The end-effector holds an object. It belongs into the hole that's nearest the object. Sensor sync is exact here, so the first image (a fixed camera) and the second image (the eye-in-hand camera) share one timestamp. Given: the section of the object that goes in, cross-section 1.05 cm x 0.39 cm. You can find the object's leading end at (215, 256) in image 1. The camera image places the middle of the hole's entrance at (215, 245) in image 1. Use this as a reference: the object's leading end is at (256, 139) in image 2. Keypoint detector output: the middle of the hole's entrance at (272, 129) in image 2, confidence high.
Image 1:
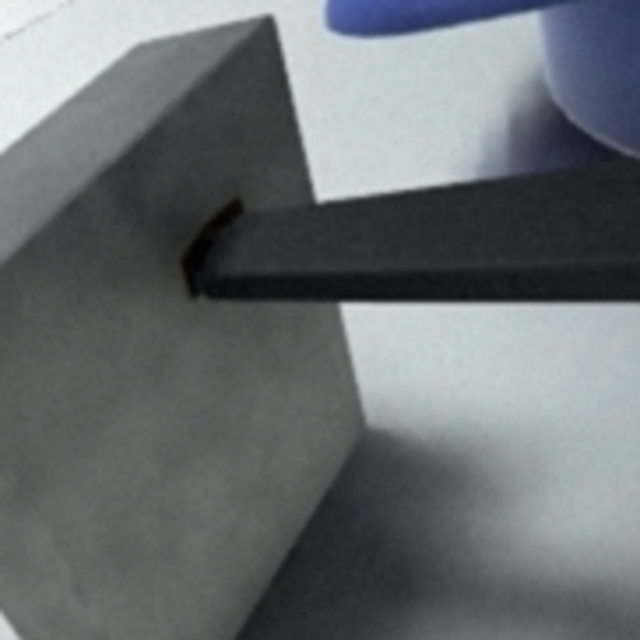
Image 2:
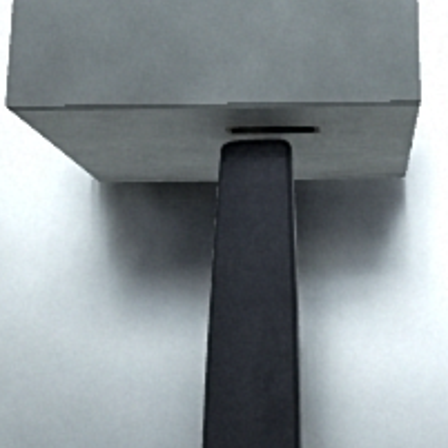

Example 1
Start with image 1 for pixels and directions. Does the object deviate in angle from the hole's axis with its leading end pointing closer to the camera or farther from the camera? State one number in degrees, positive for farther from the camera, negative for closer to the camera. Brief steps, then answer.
If it were straight, the object would be seen about 56° from end-on
It's seen about 54° from end-on
Its tail end leans 56 - 54 = 2° closer to the camera, so its leading end points farther from the camera
=> 2
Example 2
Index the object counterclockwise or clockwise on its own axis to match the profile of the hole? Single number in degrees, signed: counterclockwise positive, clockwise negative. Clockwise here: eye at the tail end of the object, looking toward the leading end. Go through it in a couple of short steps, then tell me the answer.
Across its leading end, its midline runs from (207, 240) to (222, 271)
Matched to the hole, that would run from (208, 238) to (221, 272)
So it's rolled about 5° counterclockwise
=> -5
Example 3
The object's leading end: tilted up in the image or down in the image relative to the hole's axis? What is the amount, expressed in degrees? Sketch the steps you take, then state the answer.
Leading end at (215, 256)
20 mm back along its center line: (423, 239)
If it were straight, that would be at (426, 256)
The difference has a component of 16.6 px up in the image
At about 13.21 px/mm, that's 16.6 / 13.21 = 1.3 mm
Its tail end leans asin(1.3 / 20) = 4° that way, so its leading end points down in the image
=> down, 4°
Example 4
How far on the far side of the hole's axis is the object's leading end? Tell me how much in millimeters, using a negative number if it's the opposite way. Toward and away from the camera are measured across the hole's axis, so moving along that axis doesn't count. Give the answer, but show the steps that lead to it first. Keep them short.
Image 1: leading end at (215, 256), hole at (215, 245)
Image 2: leading end at (256, 139), hole at (272, 129)
Let g be the gap along the axis, d the offset away from image 1's camera, and s the offset downward in image 1
s ≈ 1.0 mm
In image 1 it looks 0.0 mm out along the axis: 0.83 g + 0.56 d = 0.0
In image 2 it looks -2.2 mm across the axis (right is positive): 0.88 d - 0.47 s = -2.2
Solving: g = 1.3 mm, d = -2.0 mm
=> -2.0
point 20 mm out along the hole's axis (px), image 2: (271, 276)
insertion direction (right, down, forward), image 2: [-0.02, -0.96, 0.28]
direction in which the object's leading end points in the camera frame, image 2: [-0.02, -0.94, 0.35]
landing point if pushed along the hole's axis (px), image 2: (256, 129)
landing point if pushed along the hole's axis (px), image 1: (203, 256)
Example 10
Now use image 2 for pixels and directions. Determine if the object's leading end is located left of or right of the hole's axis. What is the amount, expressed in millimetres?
left, 2.2 mm
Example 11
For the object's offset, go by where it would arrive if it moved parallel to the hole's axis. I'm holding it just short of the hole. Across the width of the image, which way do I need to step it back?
To the right.
